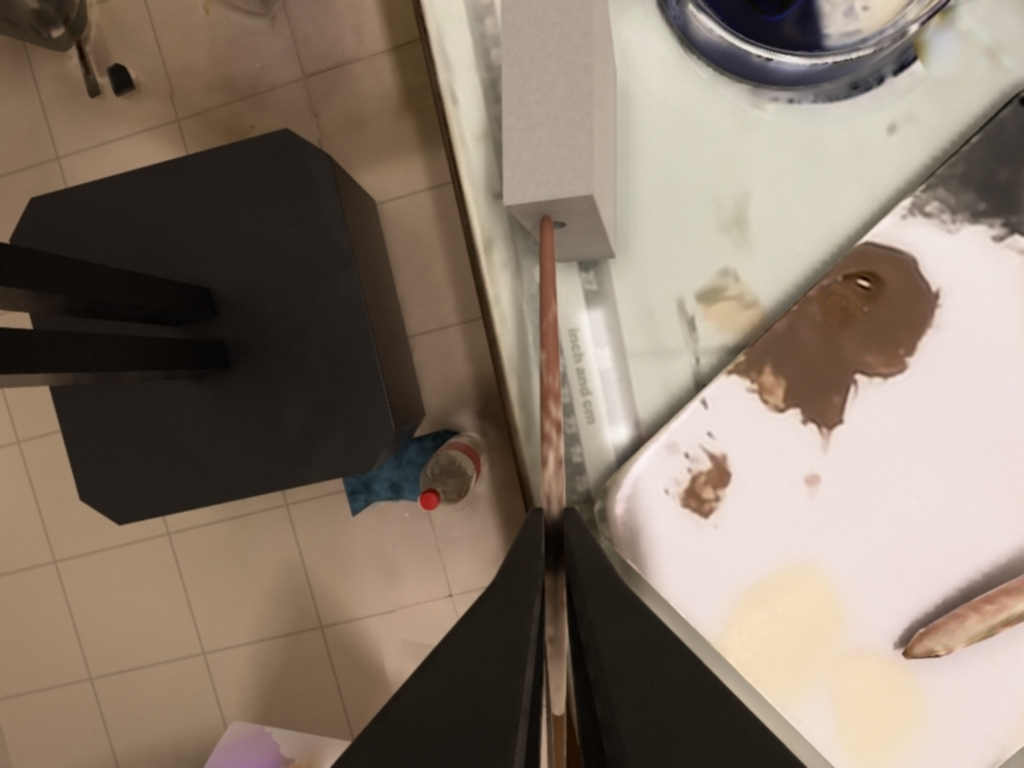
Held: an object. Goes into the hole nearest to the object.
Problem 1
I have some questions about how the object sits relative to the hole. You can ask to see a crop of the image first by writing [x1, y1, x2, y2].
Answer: [450, 160, 610, 320]
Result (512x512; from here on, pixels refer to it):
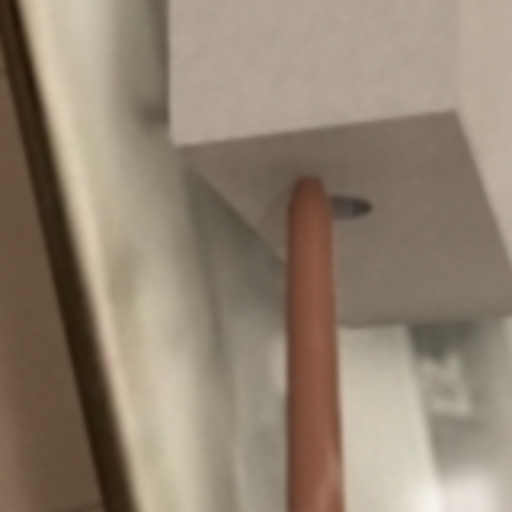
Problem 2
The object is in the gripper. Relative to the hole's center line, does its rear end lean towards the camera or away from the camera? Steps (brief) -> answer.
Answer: If it were straight, the object would be seen about 72° from end-on
It's seen about 80° from end-on
Its rear end leans 80 - 72 = 8° away from the camera, so its leading end points towards the camera
Answer: away
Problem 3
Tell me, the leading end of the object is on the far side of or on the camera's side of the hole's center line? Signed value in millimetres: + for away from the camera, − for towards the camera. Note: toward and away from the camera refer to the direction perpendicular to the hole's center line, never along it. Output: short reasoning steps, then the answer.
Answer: Leading end at (308, 179), hole at (332, 209)
Gap along the axis ≈ 0.2 mm
Pushed straight in, it lands at (308, 175)
Its miss has a component of 34.2 px towards the camera
Scale that way ≈ 4.62 px/mm
Offset = 34.2 / 4.62 = 7.4 mm
Answer: -7.4
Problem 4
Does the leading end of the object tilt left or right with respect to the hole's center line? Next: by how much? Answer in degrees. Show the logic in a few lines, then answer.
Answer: Leading end at (308, 179)
20 mm back along its center line: (315, 477)
If it were straight, that would be at (310, 475)
The difference has a component of 5.0 px right
At about 14.39 px/mm, that's 5.0 / 14.39 = 0.3 mm
Its rear end leans asin(0.3 / 20) = 1° that way, so its leading end points left
Answer: 1° left
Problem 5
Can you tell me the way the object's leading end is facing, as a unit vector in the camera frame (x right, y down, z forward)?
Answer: [-0.04, -0.98, -0.19]
